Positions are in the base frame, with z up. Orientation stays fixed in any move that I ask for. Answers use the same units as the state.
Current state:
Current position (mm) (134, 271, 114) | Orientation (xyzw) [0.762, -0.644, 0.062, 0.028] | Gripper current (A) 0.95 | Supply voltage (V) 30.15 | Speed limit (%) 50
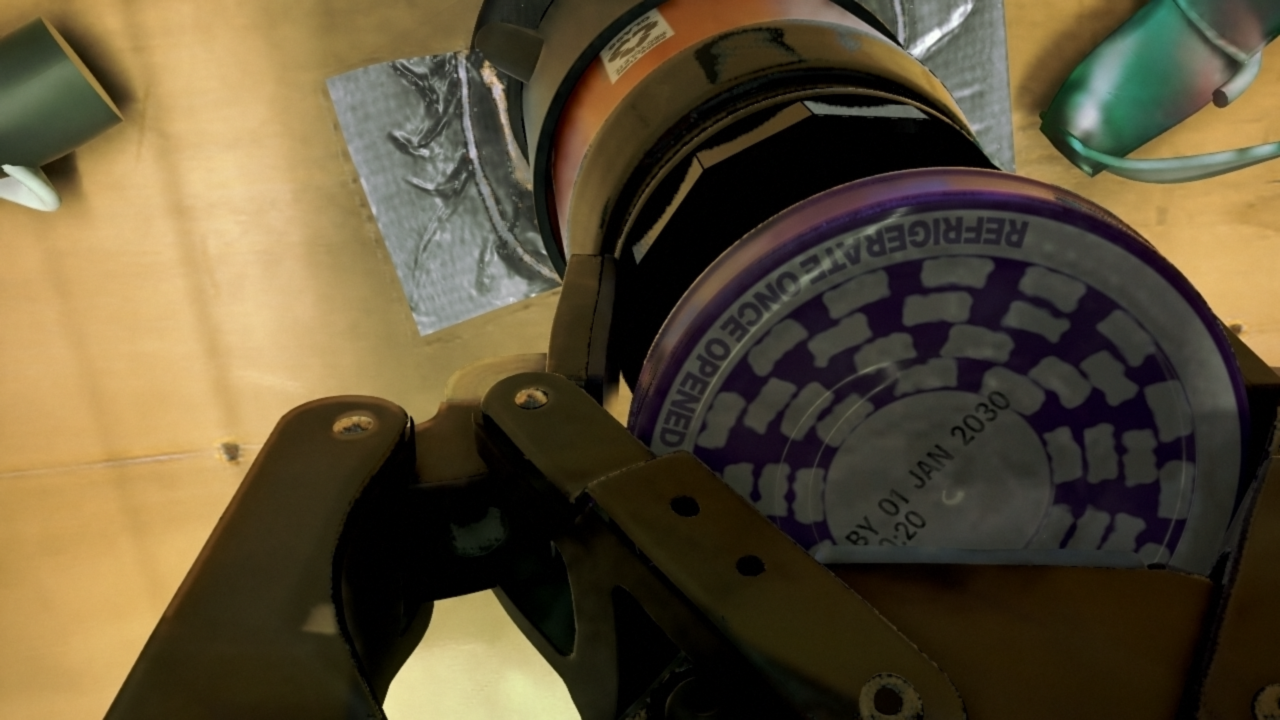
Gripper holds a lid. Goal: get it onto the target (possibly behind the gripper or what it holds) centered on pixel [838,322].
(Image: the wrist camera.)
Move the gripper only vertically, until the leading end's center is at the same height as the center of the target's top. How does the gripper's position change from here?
(0, 0, -34)
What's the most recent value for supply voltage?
30.15 V
